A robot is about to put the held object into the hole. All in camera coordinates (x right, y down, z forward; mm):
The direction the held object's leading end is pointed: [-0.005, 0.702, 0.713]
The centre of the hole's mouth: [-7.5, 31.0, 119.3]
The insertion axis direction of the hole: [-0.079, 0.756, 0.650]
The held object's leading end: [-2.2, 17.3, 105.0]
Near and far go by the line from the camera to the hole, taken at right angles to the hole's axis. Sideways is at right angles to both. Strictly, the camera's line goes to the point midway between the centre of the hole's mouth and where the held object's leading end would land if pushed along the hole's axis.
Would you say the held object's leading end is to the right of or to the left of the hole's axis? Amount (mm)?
3.7 mm right

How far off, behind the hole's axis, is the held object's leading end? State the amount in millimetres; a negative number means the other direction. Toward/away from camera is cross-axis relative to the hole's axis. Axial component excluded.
-1.8

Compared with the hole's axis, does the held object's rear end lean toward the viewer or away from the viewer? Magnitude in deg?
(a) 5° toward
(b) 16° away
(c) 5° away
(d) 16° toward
a

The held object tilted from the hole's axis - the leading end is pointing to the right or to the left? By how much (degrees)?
4° right
